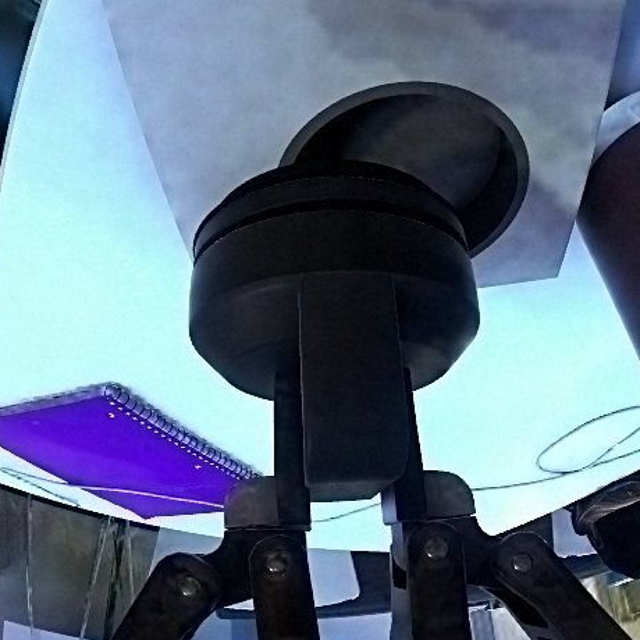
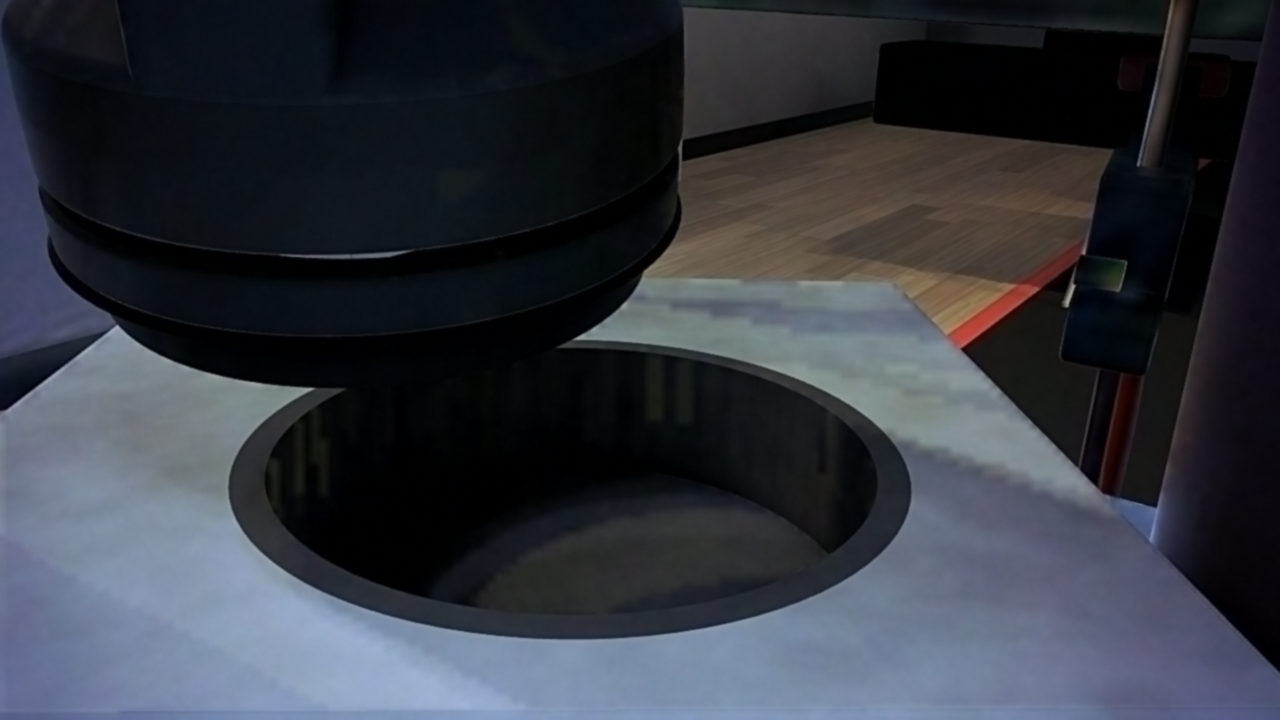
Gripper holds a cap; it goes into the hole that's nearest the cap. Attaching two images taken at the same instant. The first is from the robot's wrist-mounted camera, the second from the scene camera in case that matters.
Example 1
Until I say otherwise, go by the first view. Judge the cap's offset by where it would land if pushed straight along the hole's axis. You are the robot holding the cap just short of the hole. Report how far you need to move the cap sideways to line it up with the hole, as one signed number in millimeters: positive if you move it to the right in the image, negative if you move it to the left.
+25 mm
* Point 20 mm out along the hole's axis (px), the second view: (579, 305)
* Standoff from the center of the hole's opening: 25 mm
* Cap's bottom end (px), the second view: (386, 247)
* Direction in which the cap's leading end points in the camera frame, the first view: [-0.09, -0.79, 0.61]
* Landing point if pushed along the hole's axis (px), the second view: (395, 419)
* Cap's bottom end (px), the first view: (329, 239)

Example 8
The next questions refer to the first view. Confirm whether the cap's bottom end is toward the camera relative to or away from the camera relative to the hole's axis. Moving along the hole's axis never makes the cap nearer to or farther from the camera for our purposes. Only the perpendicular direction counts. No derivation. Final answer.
Toward

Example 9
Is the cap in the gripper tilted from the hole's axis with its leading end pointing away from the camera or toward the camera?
Toward

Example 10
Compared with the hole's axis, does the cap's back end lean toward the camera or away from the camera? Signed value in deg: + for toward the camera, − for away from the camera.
-11.1
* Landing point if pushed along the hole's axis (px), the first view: (326, 185)
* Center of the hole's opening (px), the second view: (576, 446)
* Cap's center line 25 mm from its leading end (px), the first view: (334, 317)
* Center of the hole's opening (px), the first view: (404, 197)

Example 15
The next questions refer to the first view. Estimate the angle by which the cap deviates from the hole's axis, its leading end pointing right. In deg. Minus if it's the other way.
1.1

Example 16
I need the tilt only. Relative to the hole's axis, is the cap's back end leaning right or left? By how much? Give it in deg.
1.1° left
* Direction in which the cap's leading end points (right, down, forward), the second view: [-0.03, 0.85, 0.52]
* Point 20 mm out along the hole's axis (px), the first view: (414, 238)
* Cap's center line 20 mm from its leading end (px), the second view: (372, 100)
